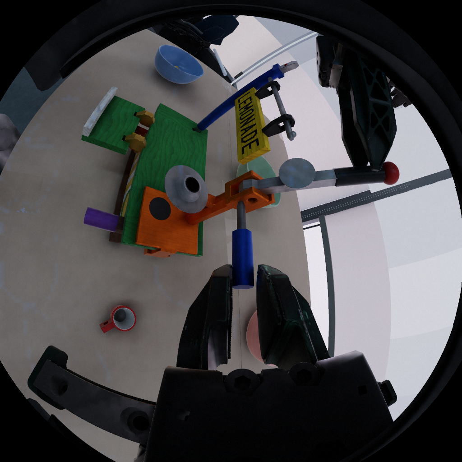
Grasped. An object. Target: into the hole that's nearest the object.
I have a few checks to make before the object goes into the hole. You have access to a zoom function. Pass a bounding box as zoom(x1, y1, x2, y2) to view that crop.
zoom(190, 160, 290, 260)
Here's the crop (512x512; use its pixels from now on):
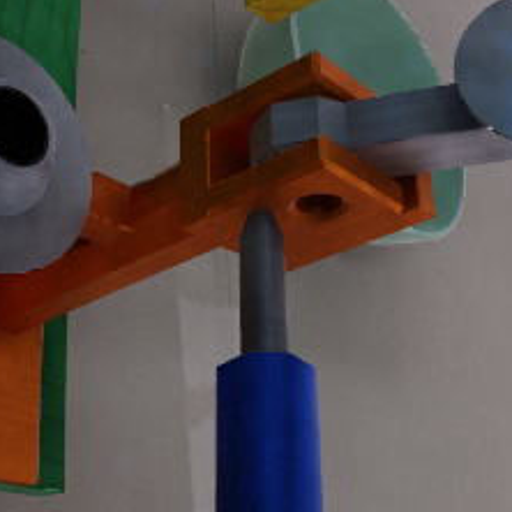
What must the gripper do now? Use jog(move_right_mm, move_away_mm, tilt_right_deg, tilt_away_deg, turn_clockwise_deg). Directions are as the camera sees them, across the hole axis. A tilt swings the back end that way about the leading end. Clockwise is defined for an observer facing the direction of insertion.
jog(8.0, 0.1, 0, 12, 0)
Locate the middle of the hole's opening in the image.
[318, 207]
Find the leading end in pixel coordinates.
[260, 215]
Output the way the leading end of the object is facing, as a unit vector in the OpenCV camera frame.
[0.01, -0.88, 0.48]
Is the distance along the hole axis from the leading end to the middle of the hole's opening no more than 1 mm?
Yes
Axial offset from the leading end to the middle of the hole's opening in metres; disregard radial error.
0.0009 m
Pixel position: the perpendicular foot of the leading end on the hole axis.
[319, 213]
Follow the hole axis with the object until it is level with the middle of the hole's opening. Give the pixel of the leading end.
[260, 209]
